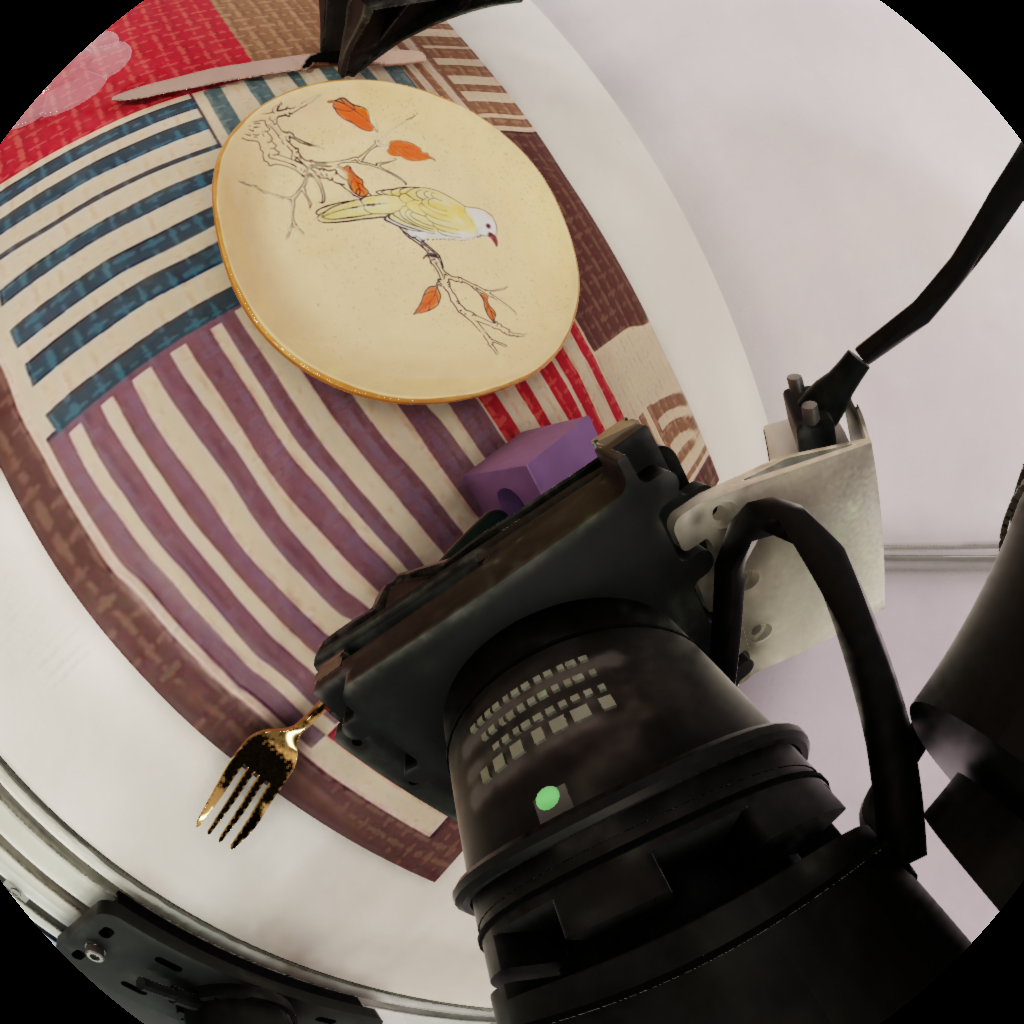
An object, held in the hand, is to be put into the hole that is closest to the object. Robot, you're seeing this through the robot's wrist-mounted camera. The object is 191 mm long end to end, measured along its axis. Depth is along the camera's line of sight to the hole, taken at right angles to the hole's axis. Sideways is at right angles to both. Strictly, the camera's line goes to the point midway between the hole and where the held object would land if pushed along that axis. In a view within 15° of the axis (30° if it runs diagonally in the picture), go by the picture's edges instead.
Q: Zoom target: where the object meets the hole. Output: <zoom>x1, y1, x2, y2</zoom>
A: <zoom>470, 460, 570, 560</zoom>
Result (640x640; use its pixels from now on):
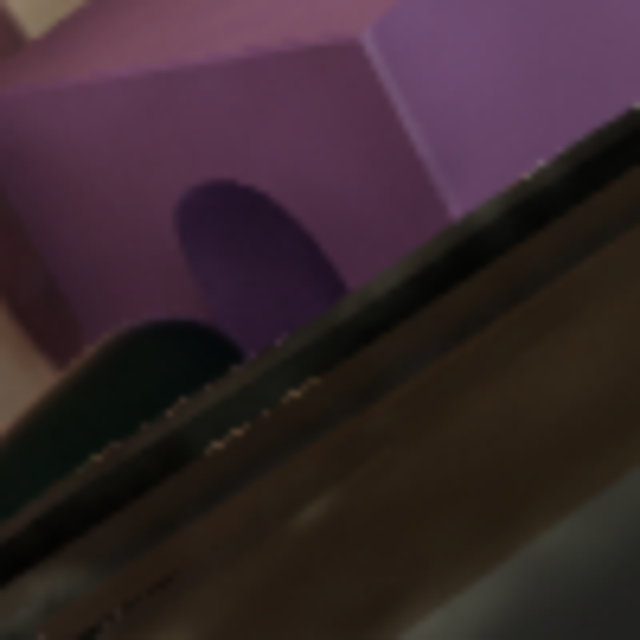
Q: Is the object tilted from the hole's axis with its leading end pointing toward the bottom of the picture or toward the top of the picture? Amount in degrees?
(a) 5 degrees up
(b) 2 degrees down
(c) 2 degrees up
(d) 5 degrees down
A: a
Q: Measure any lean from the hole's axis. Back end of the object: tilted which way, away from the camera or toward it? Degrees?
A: Away from the camera, 3°
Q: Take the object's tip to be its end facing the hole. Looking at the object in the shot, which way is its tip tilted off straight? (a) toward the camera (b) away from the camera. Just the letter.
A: a
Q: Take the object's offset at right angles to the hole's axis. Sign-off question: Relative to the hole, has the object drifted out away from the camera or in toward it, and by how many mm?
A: Out away from the camera, 6.7 mm
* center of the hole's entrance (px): (281, 306)
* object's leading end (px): (232, 352)
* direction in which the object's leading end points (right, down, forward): [0.61, -0.64, 0.46]
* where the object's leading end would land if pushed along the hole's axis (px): (246, 339)
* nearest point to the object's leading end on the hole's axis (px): (266, 318)
